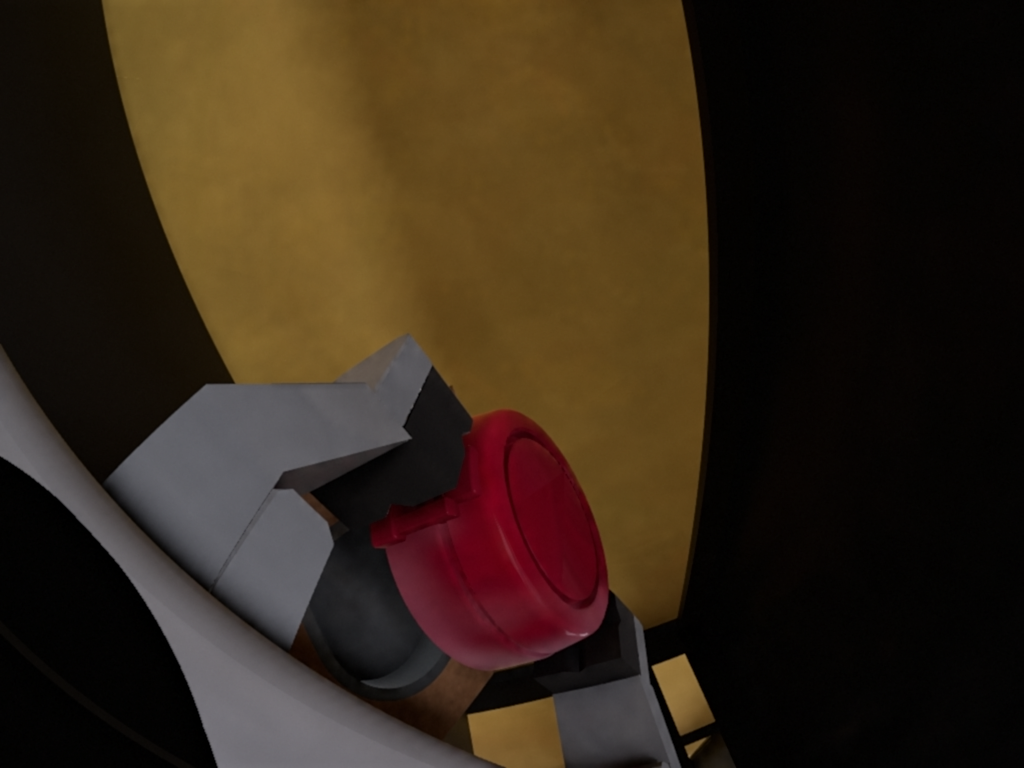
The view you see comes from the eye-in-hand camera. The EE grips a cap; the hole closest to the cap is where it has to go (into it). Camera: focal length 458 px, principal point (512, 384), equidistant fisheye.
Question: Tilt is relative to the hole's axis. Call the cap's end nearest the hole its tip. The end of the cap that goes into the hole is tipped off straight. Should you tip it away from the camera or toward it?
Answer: away

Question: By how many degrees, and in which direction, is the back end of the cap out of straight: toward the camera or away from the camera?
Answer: 6°, away from the camera

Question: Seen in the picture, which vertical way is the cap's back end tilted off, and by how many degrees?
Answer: Up, 14°

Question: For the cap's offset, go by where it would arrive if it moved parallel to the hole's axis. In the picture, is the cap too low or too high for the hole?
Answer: It's too high in the picture.

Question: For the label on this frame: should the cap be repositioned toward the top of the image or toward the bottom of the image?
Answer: Bottom

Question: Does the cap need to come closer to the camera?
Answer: No.

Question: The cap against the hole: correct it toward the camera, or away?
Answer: away
